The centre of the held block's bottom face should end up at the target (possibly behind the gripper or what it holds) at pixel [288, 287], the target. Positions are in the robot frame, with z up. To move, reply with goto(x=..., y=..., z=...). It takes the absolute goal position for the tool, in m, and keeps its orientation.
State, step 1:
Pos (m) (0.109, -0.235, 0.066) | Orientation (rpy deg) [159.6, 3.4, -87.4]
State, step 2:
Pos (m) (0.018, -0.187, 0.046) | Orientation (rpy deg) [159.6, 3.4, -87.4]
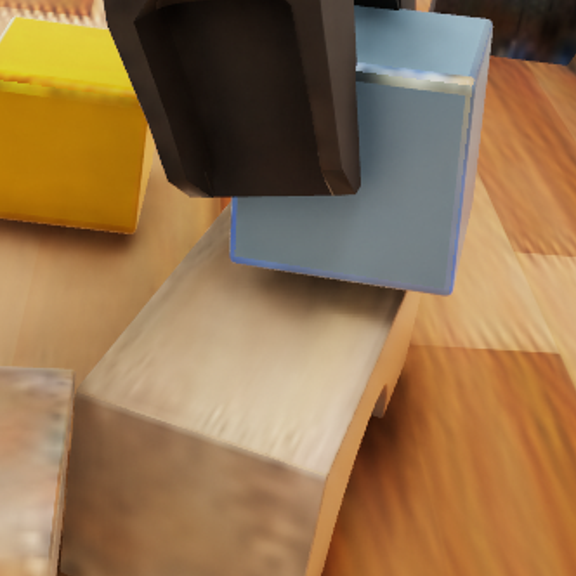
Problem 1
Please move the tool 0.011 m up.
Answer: goto(x=0.018, y=-0.187, z=0.057)
